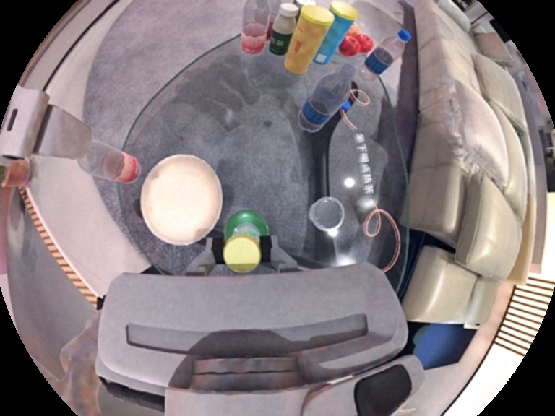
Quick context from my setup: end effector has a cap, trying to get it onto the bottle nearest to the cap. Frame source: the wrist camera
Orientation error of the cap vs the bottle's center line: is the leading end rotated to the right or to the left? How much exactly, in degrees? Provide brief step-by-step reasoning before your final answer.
Leading end at (242, 250)
10 mm back along its center line: (242, 252)
If it were straight, that would be at (242, 252)
The difference has a component of 0.3 px to the left
At about 1.21 px/mm, that's 0.3 / 1.21 = 0.2 mm
Its rear end leans asin(0.2 / 10) = 1° that way, so its leading end points to the right
Answer: Right, 1°
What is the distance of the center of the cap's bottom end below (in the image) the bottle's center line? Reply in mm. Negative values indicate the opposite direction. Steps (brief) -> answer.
Leading end at (242, 250), bottle at (246, 239)
Gap along the axis ≈ 37.1 mm
Pushed straight on, it lands at (243, 243)
Its miss has a component of 4.0 px toward the bottom of the picture
Scale that way ≈ 0.93 px/mm
Offset = 4.0 / 0.93 = 4.3 mm
Answer: 4.3
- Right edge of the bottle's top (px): (258, 239)
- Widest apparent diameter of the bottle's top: 24 px
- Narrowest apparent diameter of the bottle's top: 24 px
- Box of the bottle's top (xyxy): [234, 227, 258, 251]
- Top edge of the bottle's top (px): (246, 227)
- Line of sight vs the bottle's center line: 8°
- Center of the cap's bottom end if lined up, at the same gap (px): (246, 245)
